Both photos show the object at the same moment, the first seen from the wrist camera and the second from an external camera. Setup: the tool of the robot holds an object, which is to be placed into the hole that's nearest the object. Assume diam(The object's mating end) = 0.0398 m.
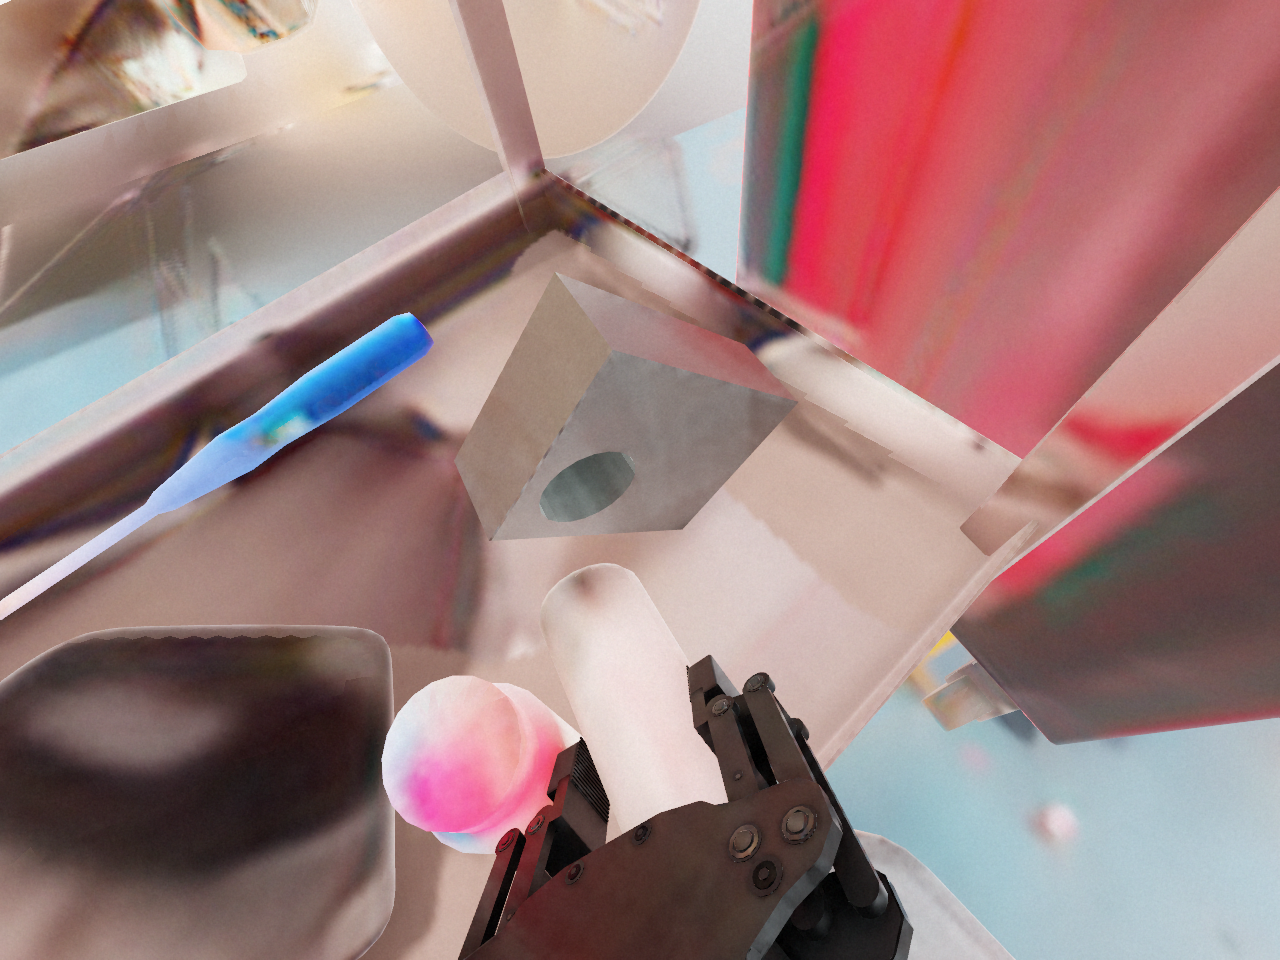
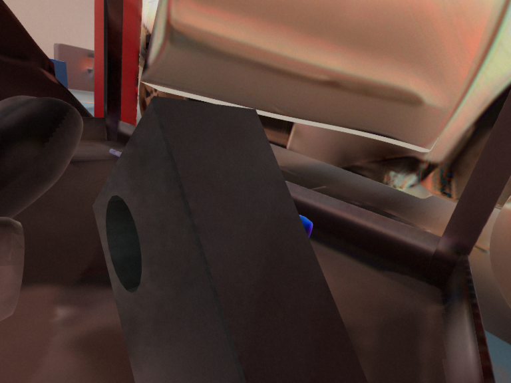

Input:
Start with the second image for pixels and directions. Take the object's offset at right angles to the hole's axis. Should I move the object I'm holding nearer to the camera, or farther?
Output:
I should move it nearer.

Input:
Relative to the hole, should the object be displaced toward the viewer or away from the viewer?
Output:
Toward the viewer

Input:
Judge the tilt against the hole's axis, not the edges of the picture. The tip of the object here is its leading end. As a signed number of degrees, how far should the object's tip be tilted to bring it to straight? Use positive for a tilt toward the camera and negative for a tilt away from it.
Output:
+7°

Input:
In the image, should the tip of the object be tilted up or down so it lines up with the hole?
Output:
up

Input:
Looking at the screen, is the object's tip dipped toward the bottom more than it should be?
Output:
Yes

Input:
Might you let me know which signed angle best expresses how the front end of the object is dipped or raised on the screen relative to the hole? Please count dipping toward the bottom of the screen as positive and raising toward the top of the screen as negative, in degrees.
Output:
+11°
